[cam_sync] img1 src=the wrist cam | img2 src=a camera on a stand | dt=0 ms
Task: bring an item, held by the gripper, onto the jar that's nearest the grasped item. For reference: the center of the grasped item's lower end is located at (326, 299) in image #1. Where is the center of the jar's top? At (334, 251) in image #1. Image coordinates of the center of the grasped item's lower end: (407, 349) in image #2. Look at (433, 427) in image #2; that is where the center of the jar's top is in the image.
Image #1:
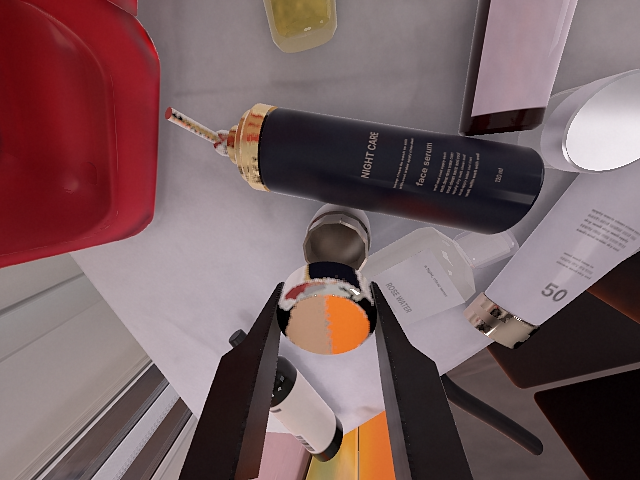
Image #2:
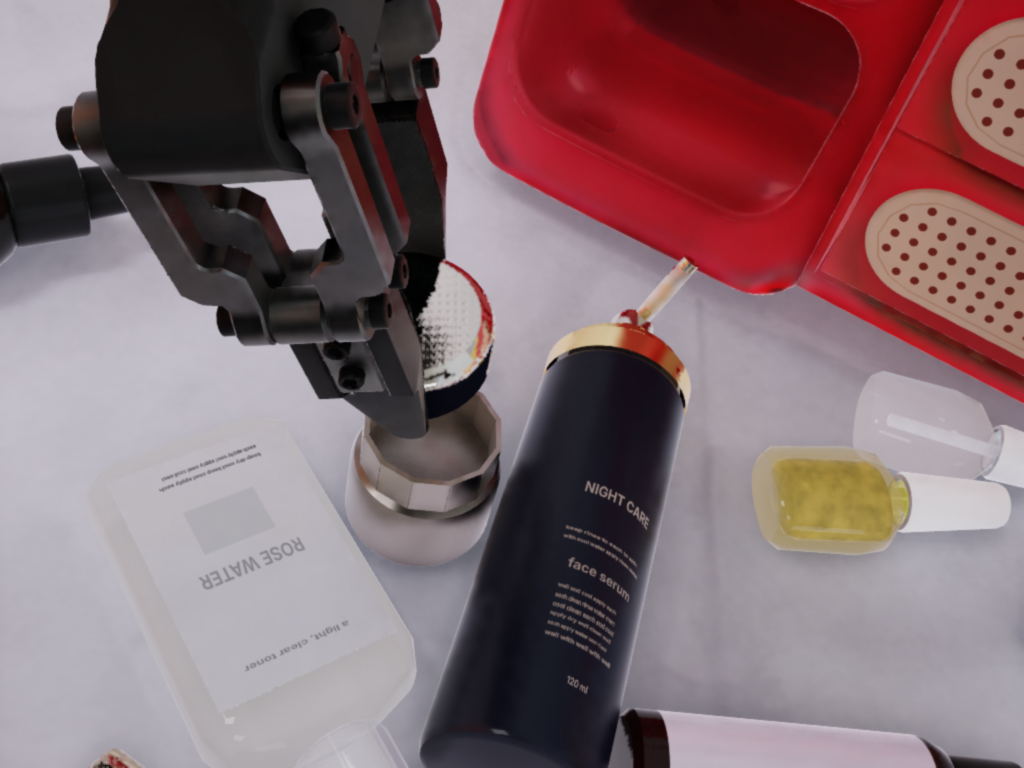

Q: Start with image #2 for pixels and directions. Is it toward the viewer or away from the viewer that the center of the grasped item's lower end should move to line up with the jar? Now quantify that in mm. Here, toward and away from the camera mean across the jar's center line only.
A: 0.5 mm toward
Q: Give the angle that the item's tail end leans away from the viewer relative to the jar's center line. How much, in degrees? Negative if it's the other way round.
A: -7
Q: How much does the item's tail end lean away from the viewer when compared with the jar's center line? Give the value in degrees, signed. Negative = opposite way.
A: -7
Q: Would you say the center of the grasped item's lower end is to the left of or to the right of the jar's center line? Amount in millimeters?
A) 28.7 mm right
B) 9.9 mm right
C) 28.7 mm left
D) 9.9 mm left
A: D
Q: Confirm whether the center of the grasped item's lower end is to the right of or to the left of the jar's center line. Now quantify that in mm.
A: 9.9 mm left
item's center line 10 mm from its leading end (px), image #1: (326, 317)
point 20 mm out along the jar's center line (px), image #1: (330, 271)
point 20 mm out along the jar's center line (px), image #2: (444, 377)
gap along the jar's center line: 26.9 mm
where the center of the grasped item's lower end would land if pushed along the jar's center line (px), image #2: (395, 418)
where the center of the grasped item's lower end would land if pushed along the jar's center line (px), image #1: (333, 267)
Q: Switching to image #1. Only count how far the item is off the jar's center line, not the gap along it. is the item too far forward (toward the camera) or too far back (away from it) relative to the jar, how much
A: too far back, 9.9 mm
